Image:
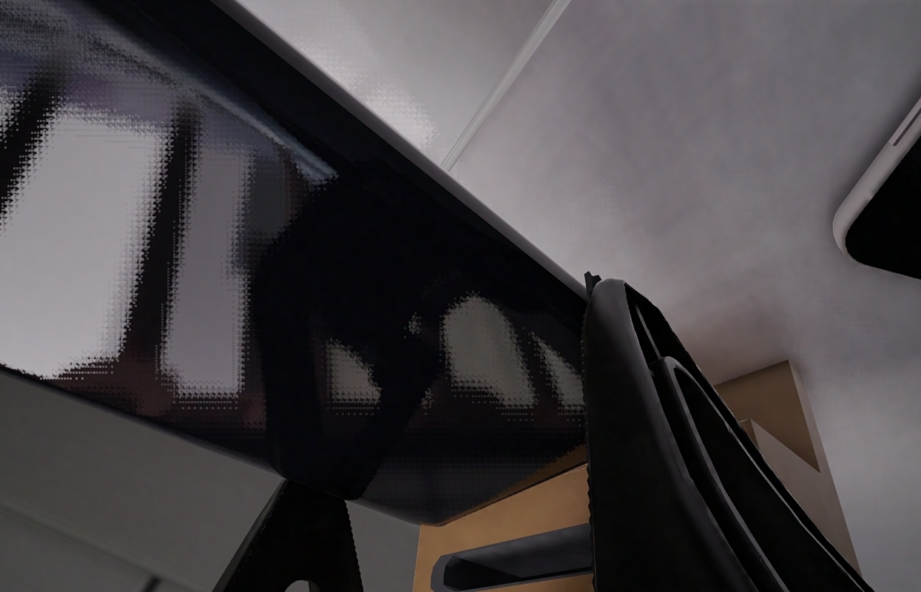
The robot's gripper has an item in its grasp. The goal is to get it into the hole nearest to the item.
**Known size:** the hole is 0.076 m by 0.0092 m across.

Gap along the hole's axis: 21.1 mm
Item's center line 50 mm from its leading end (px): (344,367)
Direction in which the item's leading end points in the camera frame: [0.72, 0.49, 0.50]
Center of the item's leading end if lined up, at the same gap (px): (485,532)
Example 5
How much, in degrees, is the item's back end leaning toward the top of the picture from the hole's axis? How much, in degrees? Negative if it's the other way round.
0.9
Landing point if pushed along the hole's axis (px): (606,499)
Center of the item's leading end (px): (546,470)
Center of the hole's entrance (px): (549,555)
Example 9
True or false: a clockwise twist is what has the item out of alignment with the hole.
False
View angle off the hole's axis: 41.9 deg
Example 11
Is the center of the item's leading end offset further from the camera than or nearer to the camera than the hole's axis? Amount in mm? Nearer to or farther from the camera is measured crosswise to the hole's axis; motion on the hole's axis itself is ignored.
Nearer, 11.2 mm
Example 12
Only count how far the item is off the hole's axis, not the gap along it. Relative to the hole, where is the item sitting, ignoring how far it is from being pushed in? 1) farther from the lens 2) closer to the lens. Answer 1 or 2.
2
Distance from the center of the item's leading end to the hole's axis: 19.6 mm
